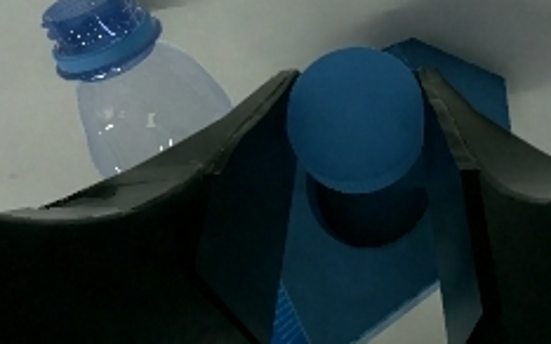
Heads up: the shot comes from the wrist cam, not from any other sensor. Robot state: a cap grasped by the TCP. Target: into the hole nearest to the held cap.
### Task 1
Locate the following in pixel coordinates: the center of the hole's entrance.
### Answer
(369, 175)
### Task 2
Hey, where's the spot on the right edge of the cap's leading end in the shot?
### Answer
(426, 125)
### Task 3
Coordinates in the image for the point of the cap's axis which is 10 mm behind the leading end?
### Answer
(355, 111)
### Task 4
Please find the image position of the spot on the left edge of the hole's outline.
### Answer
(306, 178)
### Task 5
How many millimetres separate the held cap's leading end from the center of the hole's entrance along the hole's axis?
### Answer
22.1 mm
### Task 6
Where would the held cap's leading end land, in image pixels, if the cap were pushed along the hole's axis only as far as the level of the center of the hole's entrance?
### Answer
(382, 143)
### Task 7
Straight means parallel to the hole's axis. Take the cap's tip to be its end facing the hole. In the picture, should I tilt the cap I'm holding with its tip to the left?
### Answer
No
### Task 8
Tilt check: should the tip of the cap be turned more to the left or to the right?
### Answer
right
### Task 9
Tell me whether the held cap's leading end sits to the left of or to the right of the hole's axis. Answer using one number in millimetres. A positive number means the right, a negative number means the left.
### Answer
3.6
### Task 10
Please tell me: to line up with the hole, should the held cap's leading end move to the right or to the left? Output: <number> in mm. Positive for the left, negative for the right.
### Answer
3.6
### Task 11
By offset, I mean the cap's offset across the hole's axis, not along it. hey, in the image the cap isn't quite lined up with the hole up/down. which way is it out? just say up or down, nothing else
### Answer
up
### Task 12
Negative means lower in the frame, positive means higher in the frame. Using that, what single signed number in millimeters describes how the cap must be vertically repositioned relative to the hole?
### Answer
-8.5 mm
